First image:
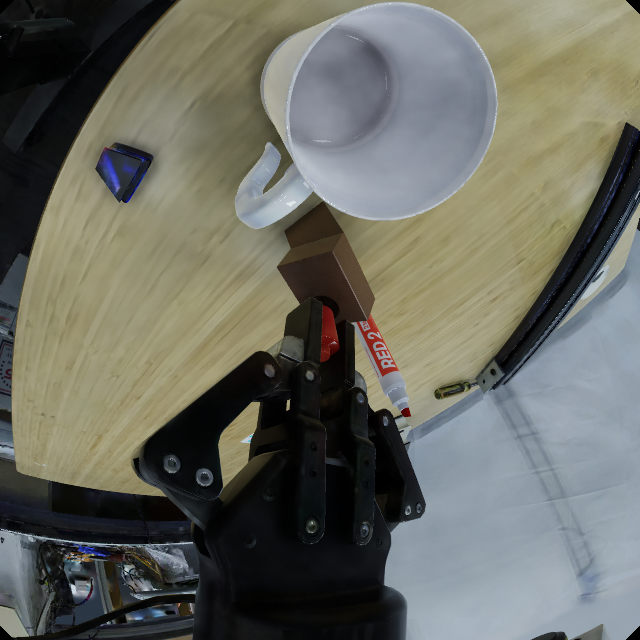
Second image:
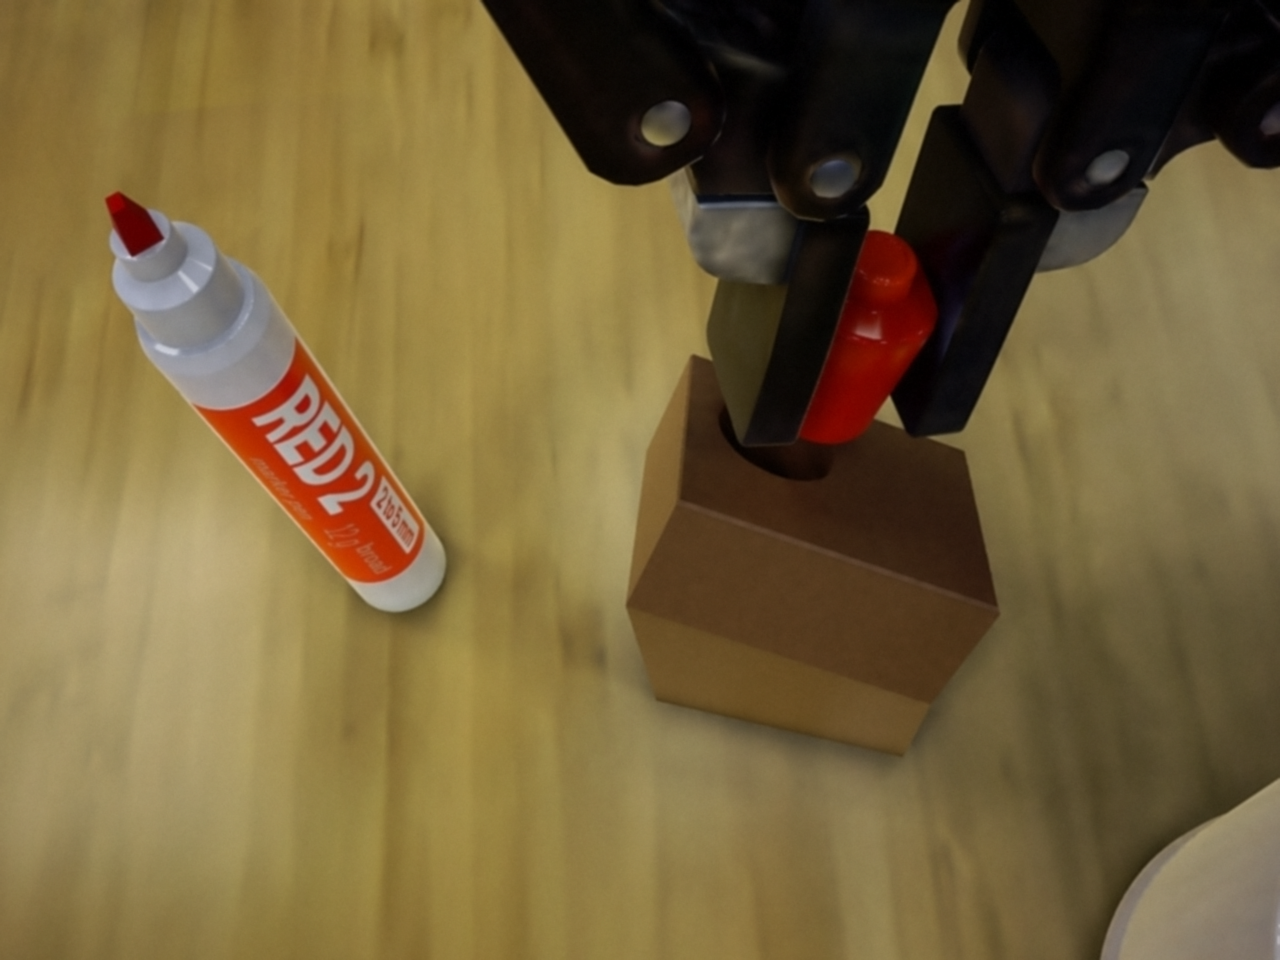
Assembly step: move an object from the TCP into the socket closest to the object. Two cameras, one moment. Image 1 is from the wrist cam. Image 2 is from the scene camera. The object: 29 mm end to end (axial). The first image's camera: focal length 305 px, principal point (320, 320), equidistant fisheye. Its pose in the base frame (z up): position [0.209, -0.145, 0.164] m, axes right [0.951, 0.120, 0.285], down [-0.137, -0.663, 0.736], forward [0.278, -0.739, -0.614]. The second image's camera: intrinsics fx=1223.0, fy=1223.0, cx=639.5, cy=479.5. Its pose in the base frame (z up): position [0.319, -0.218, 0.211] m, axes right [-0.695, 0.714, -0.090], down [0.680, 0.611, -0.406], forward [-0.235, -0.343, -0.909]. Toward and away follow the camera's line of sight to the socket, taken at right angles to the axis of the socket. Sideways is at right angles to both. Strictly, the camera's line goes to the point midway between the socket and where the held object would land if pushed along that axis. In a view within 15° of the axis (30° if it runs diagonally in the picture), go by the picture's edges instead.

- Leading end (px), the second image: (819, 398)
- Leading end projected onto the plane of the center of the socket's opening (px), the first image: (324, 304)

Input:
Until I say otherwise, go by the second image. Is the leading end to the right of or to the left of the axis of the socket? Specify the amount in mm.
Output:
Right, 2.6 mm
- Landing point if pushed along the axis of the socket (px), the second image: (791, 447)
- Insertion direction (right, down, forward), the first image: [0.33, -0.67, 0.66]
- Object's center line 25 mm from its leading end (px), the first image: (320, 351)
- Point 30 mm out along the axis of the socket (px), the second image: (871, 261)

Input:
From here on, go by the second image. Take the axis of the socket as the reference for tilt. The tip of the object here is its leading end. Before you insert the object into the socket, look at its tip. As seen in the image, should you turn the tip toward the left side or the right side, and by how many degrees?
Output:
The left side, 3 degrees

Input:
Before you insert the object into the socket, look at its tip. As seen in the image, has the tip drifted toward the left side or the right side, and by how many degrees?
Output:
The right side, 3 degrees
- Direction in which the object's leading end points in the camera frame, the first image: [-0.04, -0.70, 0.71]
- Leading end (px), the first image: (319, 315)
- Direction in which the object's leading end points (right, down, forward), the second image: [-0.14, 0.53, 0.84]

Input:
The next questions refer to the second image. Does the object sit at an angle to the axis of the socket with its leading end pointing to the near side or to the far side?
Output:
Far side

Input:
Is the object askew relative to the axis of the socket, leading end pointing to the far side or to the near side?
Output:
Far side
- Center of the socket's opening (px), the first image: (324, 307)
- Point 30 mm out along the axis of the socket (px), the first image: (305, 346)
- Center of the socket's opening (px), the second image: (776, 438)

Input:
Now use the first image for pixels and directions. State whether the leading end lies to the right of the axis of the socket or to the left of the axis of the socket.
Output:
Left

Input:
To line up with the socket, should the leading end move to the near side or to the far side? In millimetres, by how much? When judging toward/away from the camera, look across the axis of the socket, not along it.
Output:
Far side, 2.4 mm

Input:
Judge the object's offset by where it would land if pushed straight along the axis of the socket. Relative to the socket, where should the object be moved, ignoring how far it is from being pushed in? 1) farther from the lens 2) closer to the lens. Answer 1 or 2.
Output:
1
